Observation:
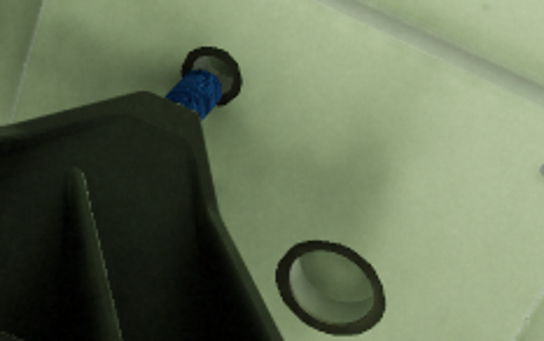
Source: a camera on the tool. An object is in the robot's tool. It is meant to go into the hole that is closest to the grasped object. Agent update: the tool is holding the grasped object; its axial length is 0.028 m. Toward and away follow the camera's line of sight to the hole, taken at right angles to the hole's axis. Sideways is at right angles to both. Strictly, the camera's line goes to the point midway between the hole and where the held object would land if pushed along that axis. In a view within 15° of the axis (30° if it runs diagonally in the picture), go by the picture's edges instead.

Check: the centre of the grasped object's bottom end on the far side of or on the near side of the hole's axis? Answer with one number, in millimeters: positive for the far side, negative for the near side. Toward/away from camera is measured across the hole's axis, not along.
+2.6
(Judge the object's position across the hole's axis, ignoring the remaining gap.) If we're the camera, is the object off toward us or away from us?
away from us
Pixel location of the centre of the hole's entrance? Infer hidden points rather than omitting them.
[211, 76]
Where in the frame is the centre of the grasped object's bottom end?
[202, 87]
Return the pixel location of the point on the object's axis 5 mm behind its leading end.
[193, 98]
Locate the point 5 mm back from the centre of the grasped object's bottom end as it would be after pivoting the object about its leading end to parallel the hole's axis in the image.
[193, 98]
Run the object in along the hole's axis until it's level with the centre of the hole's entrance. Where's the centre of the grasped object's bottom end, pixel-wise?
[204, 85]
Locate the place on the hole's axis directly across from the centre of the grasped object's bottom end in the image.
[209, 78]
